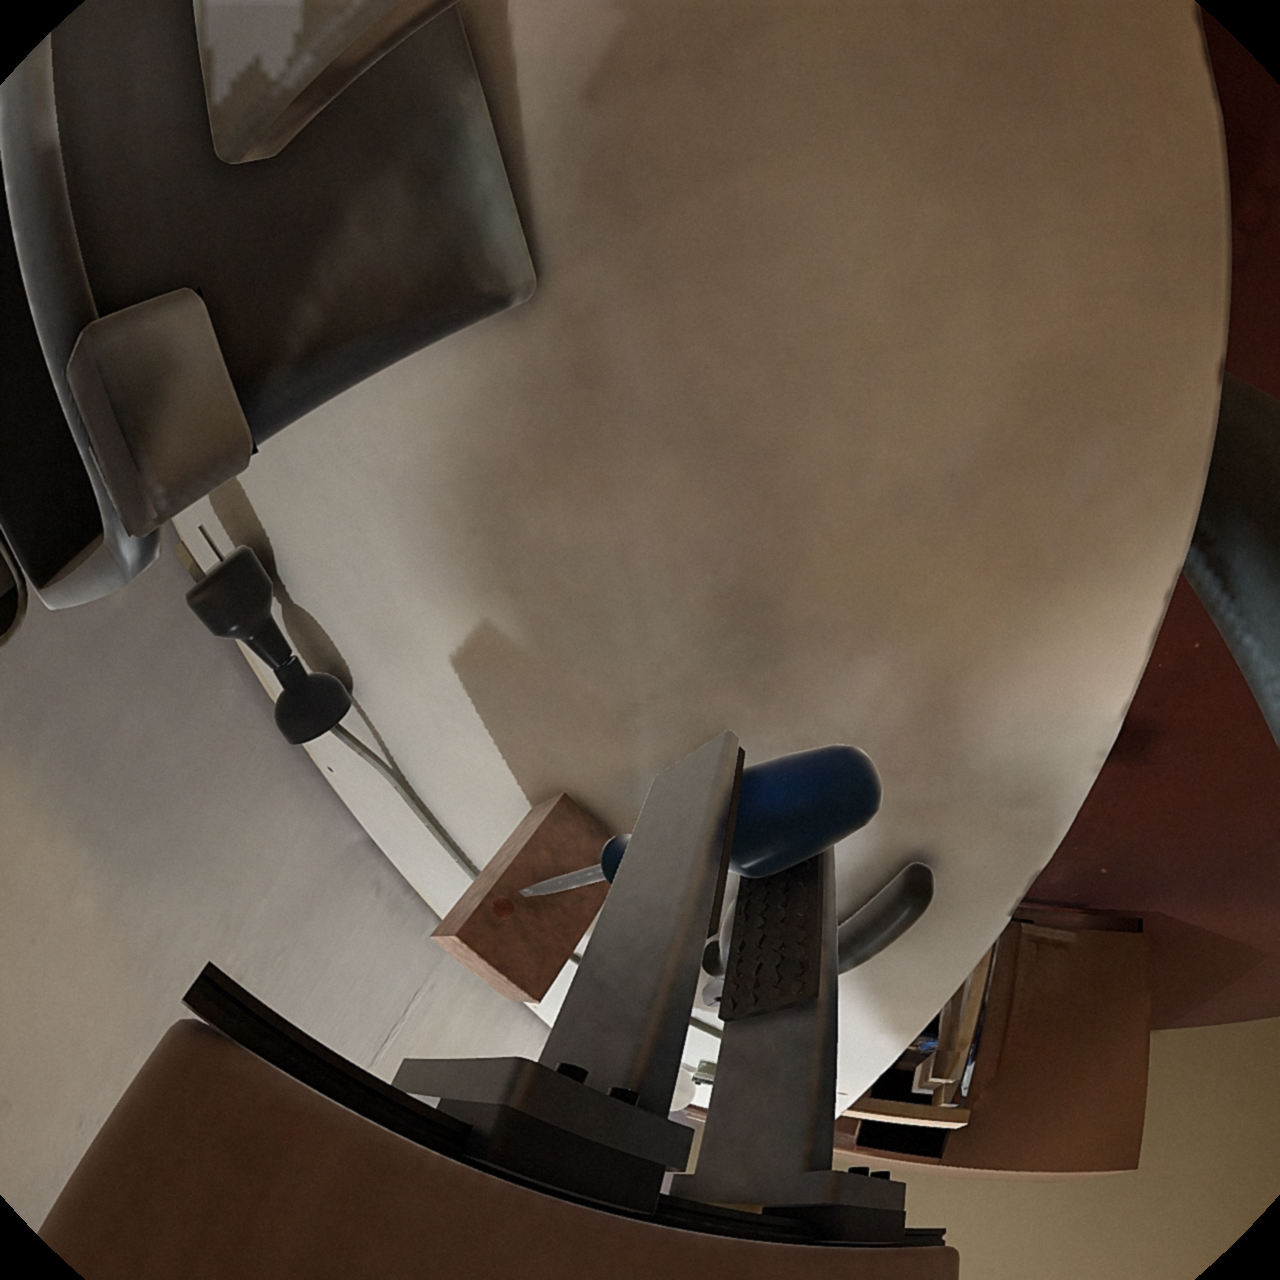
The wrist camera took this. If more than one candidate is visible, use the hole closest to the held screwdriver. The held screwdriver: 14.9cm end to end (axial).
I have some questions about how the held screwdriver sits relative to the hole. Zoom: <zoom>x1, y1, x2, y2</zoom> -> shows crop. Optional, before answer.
<zoom>470, 850, 570, 950</zoom>
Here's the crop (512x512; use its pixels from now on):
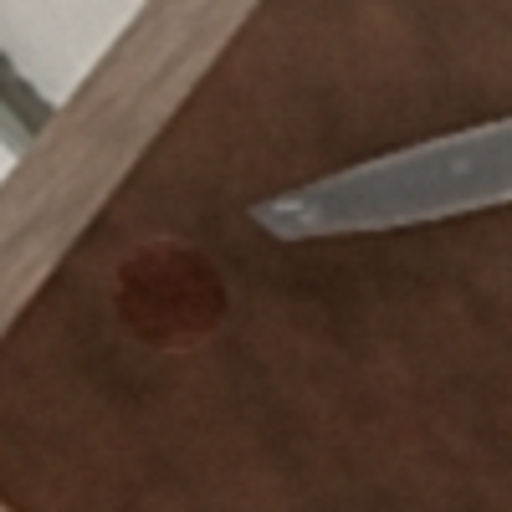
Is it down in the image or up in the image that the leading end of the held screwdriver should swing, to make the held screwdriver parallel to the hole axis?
Up
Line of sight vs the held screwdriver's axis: 28°
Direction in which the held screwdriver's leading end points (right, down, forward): [-0.61, 0.47, 0.64]
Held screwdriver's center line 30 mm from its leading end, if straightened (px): [464, 182]
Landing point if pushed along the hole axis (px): [262, 225]
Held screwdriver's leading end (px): [268, 224]
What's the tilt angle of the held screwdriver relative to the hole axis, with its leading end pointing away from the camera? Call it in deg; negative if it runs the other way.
-2
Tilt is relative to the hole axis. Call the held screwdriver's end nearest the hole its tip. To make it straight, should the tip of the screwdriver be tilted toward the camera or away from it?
The tip should be tilted 2° away from the camera.
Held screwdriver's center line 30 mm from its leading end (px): [474, 167]
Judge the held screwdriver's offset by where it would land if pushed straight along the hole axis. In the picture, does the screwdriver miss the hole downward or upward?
It misses upward in the picture.
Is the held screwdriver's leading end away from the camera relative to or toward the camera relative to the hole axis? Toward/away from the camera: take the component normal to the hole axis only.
Away
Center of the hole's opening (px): [170, 295]
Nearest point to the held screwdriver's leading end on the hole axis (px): [176, 294]
